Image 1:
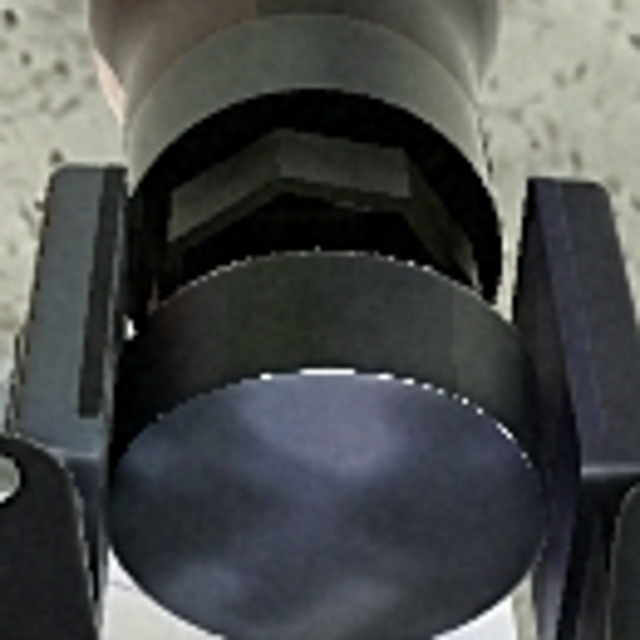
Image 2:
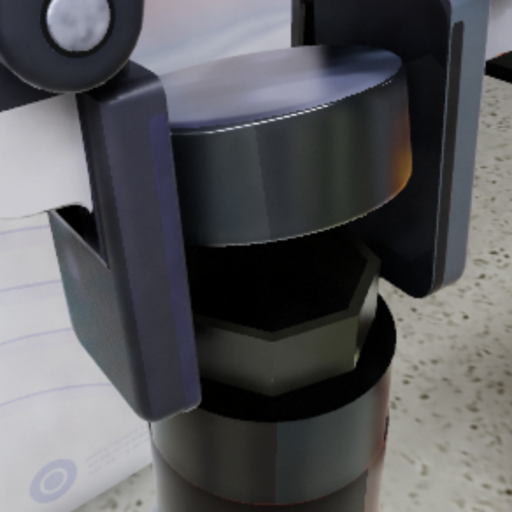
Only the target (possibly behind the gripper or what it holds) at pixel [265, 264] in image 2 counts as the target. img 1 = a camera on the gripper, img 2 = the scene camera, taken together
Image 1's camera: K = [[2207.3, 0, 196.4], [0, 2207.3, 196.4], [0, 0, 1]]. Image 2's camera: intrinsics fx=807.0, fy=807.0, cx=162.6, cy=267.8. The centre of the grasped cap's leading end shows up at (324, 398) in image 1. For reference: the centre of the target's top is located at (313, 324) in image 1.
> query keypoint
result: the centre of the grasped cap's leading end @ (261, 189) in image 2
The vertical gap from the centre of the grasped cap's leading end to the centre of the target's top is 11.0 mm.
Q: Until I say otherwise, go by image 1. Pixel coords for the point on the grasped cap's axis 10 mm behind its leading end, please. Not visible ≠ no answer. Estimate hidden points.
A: (324, 500)
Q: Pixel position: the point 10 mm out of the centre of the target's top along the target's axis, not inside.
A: (317, 391)
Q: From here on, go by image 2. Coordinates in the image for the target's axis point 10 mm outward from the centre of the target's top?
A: (265, 195)
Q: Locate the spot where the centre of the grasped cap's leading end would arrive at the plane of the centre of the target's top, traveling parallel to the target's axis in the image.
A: (262, 265)
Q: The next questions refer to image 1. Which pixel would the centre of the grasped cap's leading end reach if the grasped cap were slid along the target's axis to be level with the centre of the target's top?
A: (319, 324)
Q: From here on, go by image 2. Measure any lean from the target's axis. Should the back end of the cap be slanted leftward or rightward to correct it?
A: It should be slanted rightward.
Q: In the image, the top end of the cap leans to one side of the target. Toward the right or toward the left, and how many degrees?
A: Toward the left, 7°
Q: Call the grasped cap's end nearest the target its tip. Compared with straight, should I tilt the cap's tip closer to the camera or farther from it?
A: Farther from the camera.
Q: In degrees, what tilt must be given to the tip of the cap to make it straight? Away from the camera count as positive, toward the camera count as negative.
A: +13°
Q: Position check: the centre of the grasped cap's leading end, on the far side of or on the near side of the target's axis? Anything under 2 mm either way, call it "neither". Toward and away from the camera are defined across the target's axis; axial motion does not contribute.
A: neither
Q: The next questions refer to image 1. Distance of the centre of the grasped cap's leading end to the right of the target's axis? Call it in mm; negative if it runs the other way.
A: 0.5
